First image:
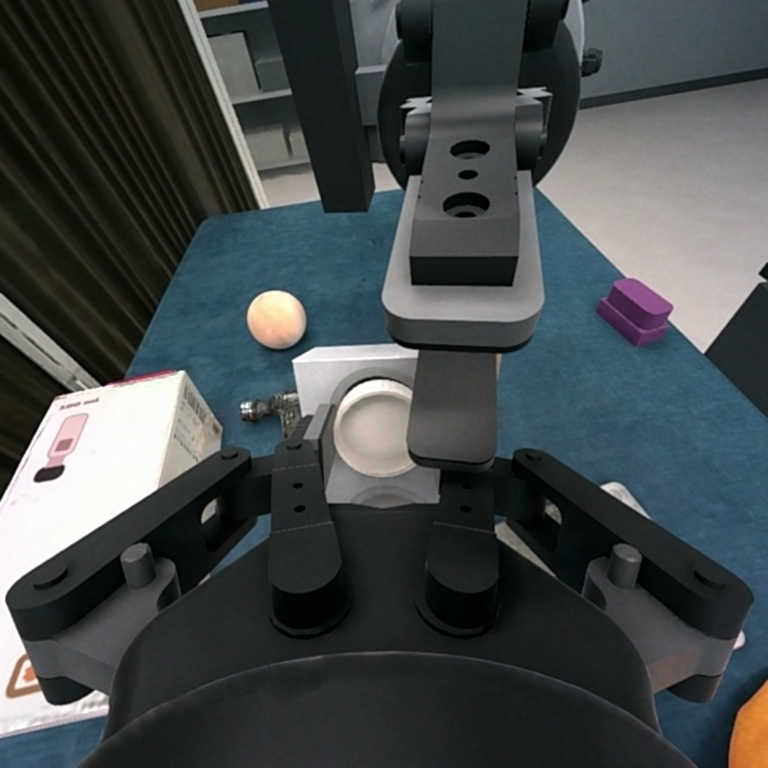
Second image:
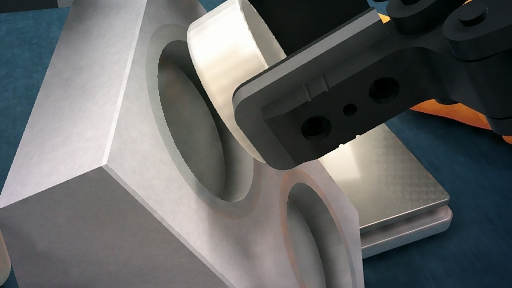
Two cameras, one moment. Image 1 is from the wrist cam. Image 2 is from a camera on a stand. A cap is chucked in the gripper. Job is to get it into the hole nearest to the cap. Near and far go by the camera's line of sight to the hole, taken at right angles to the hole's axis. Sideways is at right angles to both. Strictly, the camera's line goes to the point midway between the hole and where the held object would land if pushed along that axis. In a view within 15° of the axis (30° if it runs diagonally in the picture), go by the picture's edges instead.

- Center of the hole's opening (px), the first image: [381, 420]
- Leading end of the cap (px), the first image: [381, 420]
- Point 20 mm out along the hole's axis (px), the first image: [370, 439]
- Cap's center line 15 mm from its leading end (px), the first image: [381, 435]
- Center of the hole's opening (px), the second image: [209, 120]
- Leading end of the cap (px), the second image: [227, 95]
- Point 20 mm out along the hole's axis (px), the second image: [277, 91]
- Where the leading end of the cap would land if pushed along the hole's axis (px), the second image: [203, 106]
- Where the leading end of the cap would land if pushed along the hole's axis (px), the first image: [385, 414]
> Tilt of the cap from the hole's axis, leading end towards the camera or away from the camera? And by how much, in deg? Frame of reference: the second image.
Towards, 10°
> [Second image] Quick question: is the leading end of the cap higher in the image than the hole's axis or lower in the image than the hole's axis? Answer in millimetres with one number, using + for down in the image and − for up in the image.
-4
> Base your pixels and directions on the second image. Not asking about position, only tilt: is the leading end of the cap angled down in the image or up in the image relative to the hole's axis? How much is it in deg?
Down, 7°
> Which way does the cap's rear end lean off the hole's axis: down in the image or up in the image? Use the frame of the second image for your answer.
Up
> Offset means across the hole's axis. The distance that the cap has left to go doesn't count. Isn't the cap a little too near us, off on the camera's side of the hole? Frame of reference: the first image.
Yes
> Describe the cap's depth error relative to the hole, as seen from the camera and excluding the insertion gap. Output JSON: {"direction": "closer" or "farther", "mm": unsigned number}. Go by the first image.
{"direction": "closer", "mm": 4}
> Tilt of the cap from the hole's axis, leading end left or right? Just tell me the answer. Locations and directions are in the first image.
Left
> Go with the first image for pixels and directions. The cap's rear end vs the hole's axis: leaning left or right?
Right
